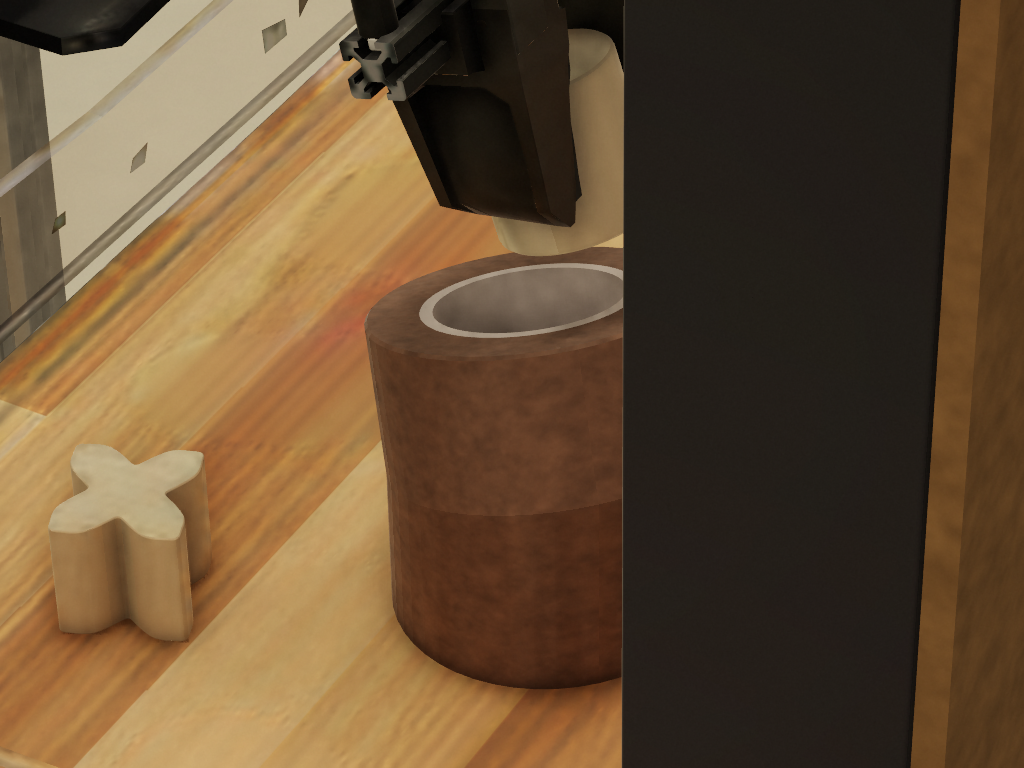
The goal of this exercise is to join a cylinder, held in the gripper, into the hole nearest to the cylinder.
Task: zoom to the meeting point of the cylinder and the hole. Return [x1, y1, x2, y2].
[290, 0, 920, 630]
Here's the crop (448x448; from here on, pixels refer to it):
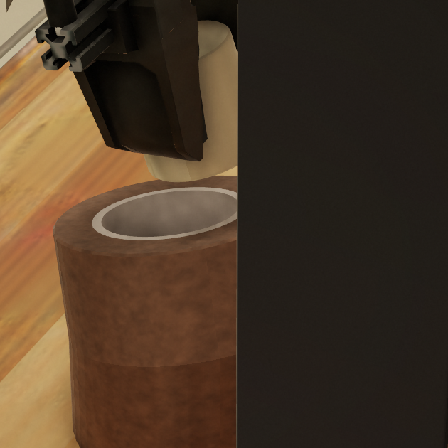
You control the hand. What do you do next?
Swing the cylinder's back end 9 degrees to the right and 6 degrees away from the viewer, pivoting on its leading end. Shift the cylinder 10.6 mm to the left and 7.7 mm away from the viewer. Then guide it straight in.
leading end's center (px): (206, 155)
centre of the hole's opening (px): (170, 213)
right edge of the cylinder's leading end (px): (263, 138)
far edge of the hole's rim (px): (167, 192)
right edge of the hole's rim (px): (239, 203)
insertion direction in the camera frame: [0.13, 0.94, 0.33]
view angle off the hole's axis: 72 degrees
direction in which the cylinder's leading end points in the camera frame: [0.28, 0.86, 0.42]
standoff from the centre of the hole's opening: 16.0 mm
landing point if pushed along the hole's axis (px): (214, 217)
